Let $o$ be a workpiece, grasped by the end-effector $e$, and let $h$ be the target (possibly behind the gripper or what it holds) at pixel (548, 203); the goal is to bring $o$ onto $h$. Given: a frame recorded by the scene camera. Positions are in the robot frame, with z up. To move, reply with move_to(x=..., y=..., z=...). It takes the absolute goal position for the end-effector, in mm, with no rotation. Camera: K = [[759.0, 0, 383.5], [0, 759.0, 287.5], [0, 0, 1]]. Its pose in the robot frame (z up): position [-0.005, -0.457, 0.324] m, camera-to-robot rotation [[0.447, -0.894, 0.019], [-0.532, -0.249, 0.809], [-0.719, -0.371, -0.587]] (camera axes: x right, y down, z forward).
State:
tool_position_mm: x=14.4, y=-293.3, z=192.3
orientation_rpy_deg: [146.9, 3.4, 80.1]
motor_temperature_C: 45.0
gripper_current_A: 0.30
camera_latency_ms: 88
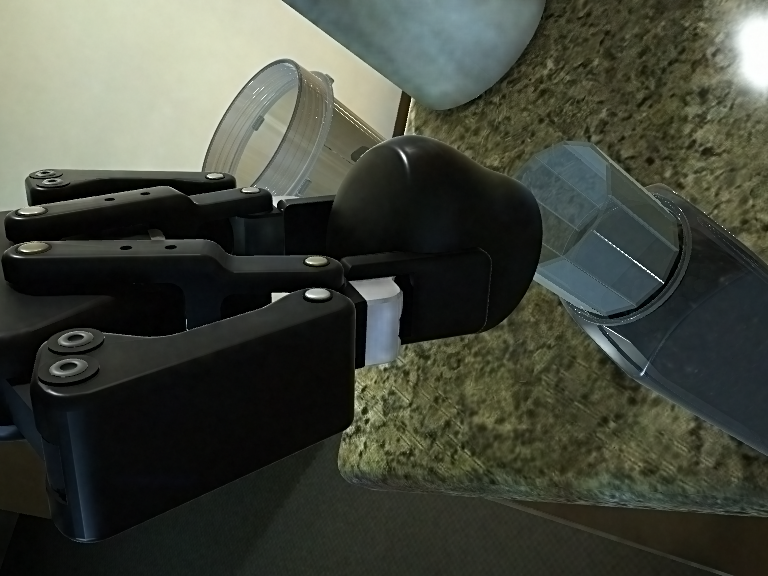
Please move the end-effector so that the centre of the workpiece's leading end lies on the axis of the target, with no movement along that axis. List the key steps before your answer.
Now at x=14.4, y=-293.3, z=192.3
Move by x=21.2, y=-7.6, z=0.0
x: 14.4 + 21.2 = 35.6
y: -293.3 - 7.6 = -300.9
z: 192.3 + 0.0 = 192.3
So: move_to(x=35.6, y=-300.9, z=192.3)

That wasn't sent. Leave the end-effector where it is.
move_to(x=14.4, y=-293.3, z=192.3)

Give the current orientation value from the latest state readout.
[146.9, 3.4, 80.1]
